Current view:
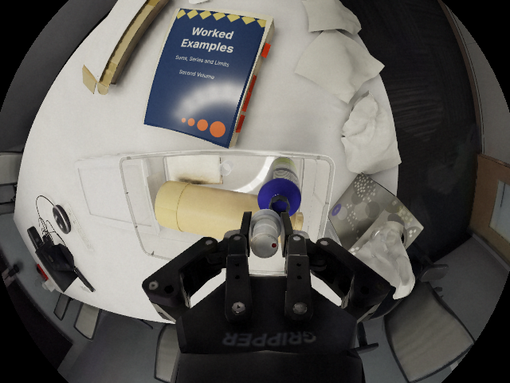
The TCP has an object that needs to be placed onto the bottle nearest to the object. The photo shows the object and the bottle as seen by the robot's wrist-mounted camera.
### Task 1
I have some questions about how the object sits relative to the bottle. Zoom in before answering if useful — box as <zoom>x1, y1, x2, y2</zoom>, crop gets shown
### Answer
<zoom>210, 170, 330, 290</zoom>
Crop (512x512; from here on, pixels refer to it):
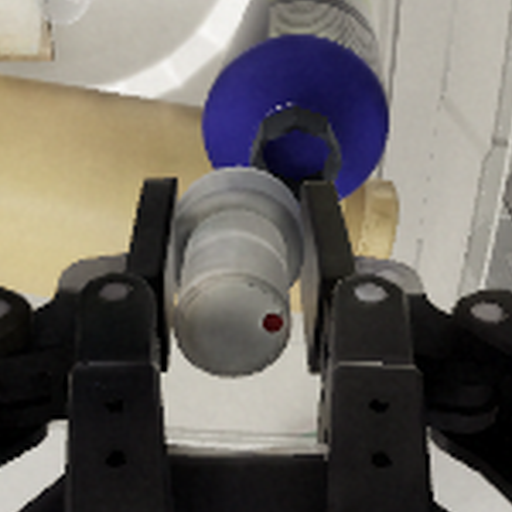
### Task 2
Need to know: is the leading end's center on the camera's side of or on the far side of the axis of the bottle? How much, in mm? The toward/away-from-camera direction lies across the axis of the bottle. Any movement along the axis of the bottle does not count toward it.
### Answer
0 mm
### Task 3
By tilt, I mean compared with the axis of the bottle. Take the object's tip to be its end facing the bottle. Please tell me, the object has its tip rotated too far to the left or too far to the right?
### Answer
Too far to the left.
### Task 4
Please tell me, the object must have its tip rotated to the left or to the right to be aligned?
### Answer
To the right.
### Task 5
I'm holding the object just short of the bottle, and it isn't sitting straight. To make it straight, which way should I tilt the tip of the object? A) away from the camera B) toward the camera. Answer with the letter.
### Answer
B
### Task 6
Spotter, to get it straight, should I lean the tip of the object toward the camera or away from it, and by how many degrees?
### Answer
Toward the camera, 12°
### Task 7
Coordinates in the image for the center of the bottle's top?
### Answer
[296, 166]
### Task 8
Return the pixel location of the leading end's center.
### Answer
[237, 229]
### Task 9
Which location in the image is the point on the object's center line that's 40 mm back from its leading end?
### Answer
[241, 307]
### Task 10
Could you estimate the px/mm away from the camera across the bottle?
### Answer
3.6
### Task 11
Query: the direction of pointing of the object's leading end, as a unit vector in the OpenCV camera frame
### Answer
[0.04, -0.16, 0.99]
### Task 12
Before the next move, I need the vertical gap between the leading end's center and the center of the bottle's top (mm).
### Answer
30 mm
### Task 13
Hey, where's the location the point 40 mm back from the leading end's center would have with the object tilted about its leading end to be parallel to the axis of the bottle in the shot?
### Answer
[226, 349]
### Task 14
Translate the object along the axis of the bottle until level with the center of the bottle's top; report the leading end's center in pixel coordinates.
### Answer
[242, 167]
